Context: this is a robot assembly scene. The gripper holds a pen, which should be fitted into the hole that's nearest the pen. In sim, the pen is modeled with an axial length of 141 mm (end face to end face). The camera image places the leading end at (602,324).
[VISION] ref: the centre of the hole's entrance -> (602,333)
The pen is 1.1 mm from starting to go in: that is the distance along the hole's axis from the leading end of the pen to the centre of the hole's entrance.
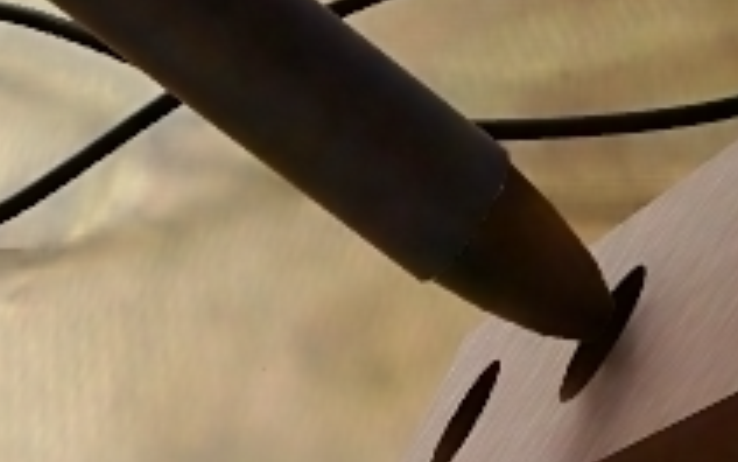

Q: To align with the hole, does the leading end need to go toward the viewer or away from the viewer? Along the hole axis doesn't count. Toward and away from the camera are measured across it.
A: away
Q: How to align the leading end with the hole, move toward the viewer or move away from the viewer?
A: away
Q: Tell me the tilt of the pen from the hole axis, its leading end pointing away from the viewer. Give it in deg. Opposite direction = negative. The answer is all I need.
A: 13
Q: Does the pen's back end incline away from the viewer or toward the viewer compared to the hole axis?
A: toward
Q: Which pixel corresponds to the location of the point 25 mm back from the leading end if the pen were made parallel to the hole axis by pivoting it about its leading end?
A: (274,127)
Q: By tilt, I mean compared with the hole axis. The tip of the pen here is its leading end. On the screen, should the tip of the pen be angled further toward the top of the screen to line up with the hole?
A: Yes
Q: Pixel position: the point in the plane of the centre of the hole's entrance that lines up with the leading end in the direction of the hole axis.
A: (616,332)
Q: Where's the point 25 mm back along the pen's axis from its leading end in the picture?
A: (312,99)
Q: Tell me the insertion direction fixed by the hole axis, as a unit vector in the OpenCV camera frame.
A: [0.86, 0.51, 0.09]
